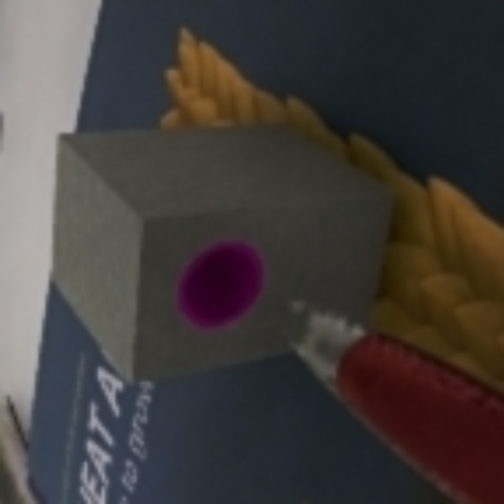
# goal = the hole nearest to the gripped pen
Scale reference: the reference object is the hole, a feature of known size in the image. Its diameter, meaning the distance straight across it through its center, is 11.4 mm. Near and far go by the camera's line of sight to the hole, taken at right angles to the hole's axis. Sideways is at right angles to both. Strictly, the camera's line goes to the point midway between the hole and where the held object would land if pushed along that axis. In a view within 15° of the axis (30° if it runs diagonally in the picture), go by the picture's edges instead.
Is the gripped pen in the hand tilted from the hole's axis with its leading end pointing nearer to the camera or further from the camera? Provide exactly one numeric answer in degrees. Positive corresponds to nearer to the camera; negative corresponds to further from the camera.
2
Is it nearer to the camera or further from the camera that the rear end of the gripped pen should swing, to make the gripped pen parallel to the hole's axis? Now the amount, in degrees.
Nearer, 2 degrees
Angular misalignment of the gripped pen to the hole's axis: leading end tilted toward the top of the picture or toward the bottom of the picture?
Down
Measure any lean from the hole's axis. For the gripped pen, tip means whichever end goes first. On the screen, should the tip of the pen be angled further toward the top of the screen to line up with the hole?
Yes
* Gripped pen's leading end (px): [289, 313]
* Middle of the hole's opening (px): [221, 285]
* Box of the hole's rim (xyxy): [185, 249, 256, 320]
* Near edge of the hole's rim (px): [198, 264]
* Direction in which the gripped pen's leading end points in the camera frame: [-0.67, -0.31, 0.67]
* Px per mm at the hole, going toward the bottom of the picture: 7.0
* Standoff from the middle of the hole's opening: 13 mm
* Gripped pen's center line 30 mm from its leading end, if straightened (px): [436, 437]
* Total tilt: 4 degrees
